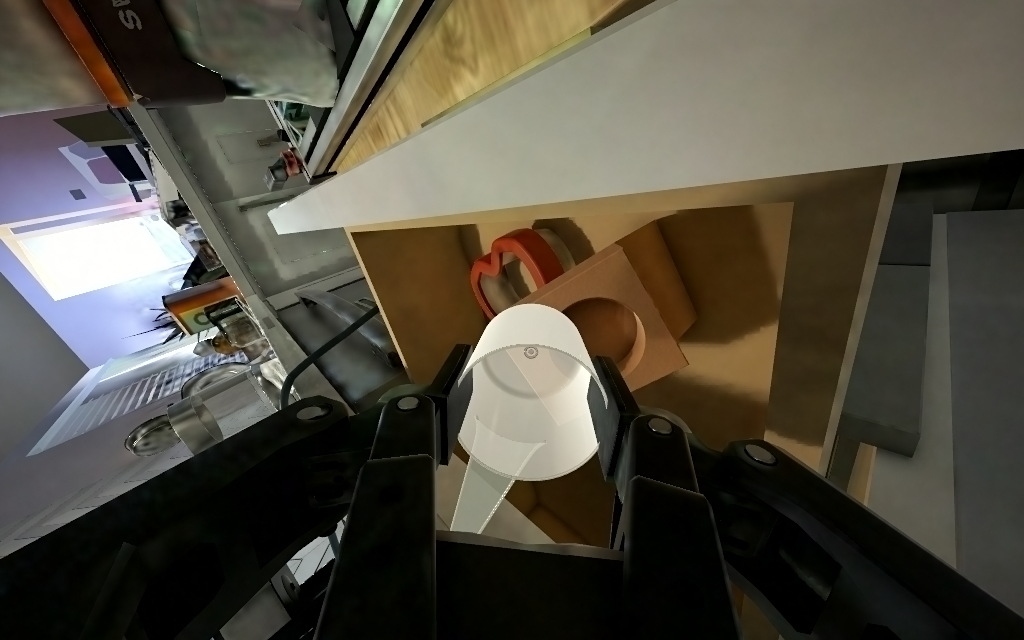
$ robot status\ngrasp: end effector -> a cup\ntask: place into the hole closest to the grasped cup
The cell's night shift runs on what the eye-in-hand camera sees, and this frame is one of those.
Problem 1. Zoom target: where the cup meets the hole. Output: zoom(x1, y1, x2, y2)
zoom(300, 150, 660, 510)
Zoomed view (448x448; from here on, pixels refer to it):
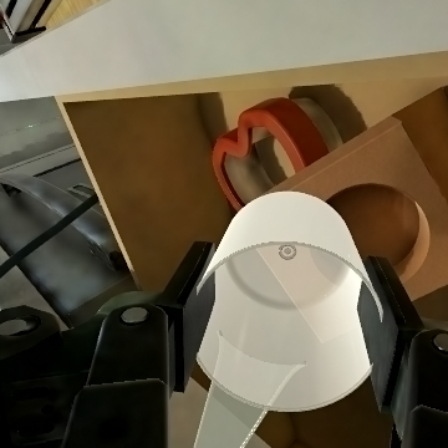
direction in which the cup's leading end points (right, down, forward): [0.07, -0.31, 0.95]
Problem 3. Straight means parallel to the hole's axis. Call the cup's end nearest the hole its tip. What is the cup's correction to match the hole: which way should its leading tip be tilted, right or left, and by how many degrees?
Right, 3 degrees
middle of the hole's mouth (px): (367, 240)
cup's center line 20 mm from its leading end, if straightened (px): (282, 276)
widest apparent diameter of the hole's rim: 121 px
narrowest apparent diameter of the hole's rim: 109 px
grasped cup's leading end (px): (287, 250)
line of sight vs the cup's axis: 24°
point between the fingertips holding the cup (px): (286, 275)
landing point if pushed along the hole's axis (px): (291, 227)
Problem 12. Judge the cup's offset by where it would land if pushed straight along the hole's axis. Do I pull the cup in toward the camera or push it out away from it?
Push it out away from the camera, 7.6 mm.
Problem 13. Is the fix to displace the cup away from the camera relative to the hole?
Yes
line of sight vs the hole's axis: 23°
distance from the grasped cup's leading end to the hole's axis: 30.8 mm
